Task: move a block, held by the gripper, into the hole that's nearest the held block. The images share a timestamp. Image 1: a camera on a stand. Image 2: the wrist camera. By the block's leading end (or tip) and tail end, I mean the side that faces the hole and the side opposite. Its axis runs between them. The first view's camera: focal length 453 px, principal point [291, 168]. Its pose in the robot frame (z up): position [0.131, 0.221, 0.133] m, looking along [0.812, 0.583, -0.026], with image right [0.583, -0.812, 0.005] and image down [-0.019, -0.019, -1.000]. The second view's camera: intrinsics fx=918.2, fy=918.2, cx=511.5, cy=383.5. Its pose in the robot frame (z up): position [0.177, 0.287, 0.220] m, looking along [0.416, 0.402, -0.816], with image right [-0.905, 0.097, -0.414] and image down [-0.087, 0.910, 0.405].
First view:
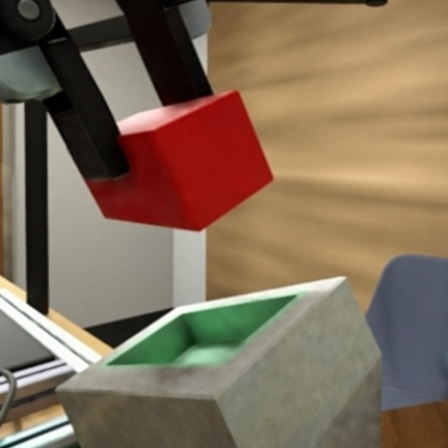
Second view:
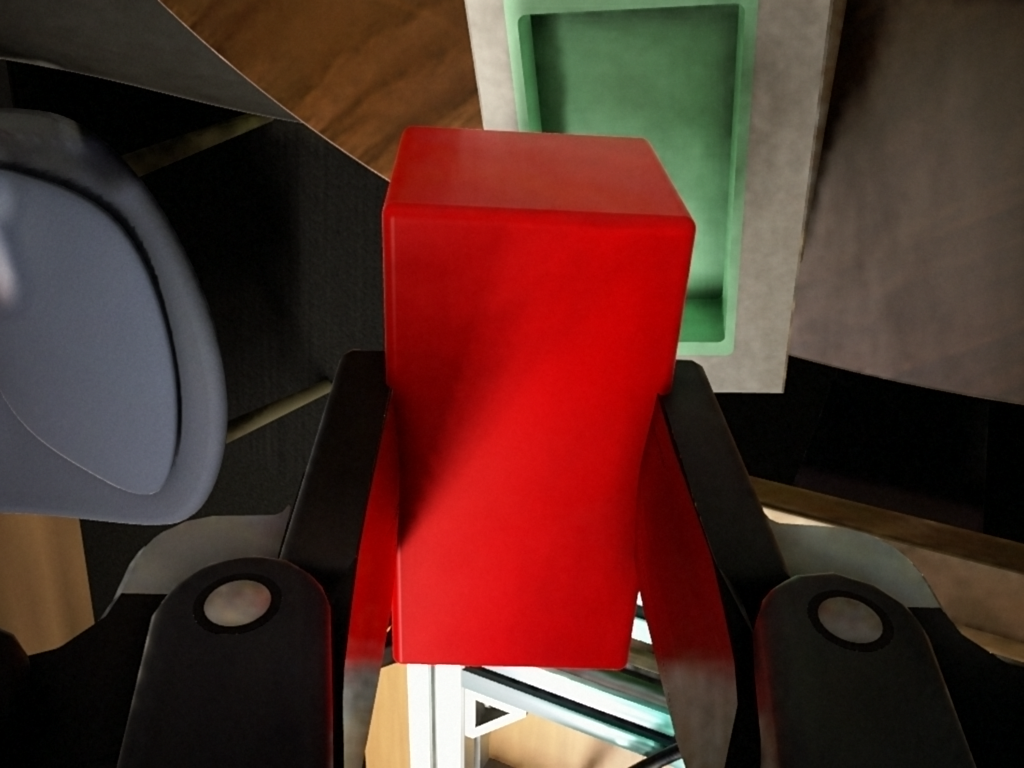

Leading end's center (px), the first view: [183, 201]
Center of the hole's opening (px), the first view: [196, 331]
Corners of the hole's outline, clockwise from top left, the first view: [104, 365], [181, 313], [299, 293], [220, 361]
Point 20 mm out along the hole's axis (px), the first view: [167, 270]
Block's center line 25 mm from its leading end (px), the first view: [149, 129]
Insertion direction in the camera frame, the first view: [0.41, 0.91, 0.02]
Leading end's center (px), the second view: [515, 351]
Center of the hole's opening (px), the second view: [633, 199]
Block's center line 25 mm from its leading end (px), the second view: [520, 458]
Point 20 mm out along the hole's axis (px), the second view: [629, 276]
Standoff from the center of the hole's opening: 36.7 mm
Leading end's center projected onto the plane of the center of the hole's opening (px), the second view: [543, 198]
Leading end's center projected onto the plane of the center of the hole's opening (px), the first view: [231, 306]

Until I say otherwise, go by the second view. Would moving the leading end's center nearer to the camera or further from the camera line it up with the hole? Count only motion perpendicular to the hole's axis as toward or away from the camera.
Nearer

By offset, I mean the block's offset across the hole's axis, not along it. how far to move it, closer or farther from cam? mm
closer, 1.7 mm

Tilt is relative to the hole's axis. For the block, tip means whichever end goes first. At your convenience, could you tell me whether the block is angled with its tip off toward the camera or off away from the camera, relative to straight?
Away

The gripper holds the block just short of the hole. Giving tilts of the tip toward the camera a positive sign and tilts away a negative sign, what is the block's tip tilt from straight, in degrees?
-15°

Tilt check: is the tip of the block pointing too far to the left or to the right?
left

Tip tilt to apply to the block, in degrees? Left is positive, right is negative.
-8°

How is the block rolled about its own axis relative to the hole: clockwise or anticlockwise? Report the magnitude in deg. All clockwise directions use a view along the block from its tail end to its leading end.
Clockwise, 9 degrees
